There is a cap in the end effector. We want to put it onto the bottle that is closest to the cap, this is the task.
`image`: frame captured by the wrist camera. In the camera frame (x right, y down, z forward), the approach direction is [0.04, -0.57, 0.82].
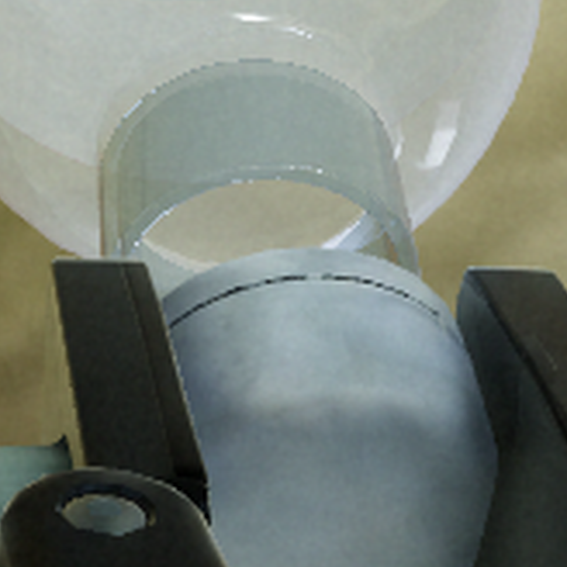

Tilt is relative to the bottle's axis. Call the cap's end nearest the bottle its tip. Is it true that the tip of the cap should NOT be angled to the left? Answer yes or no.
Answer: yes
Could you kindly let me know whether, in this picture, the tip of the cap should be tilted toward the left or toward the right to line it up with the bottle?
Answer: The tip should be tilted toward the right.
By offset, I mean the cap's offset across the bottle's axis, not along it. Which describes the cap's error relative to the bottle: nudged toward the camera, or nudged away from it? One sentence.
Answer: It's nudged toward the camera.
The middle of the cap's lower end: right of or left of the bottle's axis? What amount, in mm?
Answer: Right, 1.1 mm
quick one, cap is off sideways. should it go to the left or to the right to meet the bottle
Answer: to the left
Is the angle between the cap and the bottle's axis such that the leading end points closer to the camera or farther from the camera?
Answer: Closer
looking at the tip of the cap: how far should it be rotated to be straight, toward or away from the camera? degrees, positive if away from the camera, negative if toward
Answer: +2°
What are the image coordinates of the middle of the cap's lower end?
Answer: (286, 380)
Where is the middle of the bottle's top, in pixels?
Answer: (261, 293)
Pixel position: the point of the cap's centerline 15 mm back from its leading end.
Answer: (320, 522)
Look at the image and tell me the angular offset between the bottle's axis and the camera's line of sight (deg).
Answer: 39°
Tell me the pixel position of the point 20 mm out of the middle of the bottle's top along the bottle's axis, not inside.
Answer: (282, 459)
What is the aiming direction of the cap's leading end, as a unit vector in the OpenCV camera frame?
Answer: [-0.03, -0.58, 0.81]
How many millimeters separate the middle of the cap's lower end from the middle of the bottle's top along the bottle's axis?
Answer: 16.1 mm
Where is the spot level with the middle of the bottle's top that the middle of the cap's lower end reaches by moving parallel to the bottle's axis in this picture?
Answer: (269, 250)
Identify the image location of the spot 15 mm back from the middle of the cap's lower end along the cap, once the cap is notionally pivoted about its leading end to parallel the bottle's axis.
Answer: (306, 520)
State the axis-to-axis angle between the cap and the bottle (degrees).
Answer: 4°
